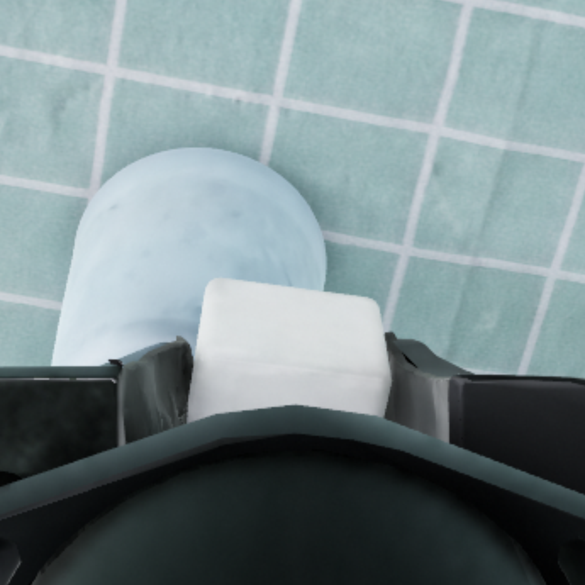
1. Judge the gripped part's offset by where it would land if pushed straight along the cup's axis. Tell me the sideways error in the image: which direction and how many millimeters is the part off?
Right, 21.4 mm
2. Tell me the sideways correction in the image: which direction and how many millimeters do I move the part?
Left, 21.4 mm
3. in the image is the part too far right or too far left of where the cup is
too far right
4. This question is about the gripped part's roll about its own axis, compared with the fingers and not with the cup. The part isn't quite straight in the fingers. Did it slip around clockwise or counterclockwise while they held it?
It slipped around clockwise, 8 degrees.
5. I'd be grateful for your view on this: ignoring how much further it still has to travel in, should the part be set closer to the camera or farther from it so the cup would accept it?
farther
